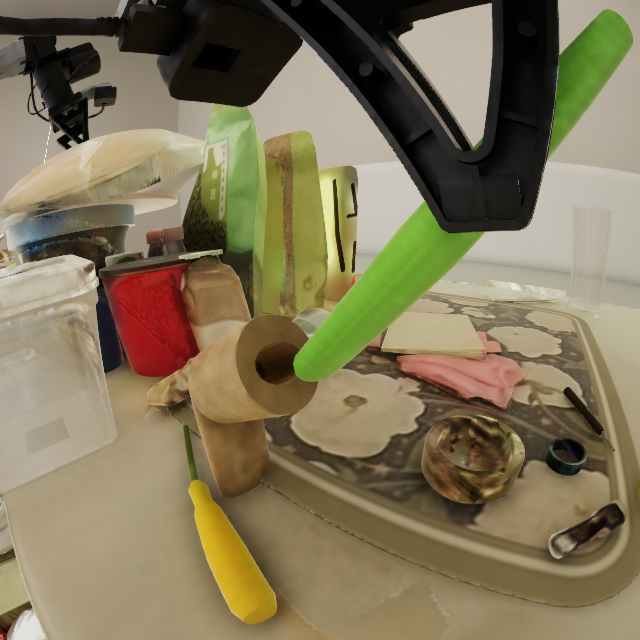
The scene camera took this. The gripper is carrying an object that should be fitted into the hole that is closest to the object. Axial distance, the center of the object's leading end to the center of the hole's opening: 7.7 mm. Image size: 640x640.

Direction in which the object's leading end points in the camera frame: [-0.49, 0.58, 0.65]
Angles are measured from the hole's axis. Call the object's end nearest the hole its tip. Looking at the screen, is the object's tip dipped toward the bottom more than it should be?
Yes
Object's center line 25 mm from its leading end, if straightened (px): [383, 344]
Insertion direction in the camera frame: [-0.68, 0.32, 0.66]
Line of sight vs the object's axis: 42 degrees
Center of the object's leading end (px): [311, 368]
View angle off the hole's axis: 39 degrees
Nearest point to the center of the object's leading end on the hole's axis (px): [297, 356]
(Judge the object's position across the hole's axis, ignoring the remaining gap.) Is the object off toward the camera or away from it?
away
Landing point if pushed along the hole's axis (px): [294, 373]
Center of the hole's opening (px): [281, 362]
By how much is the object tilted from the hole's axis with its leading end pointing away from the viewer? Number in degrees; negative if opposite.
5
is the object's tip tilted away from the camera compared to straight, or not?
yes
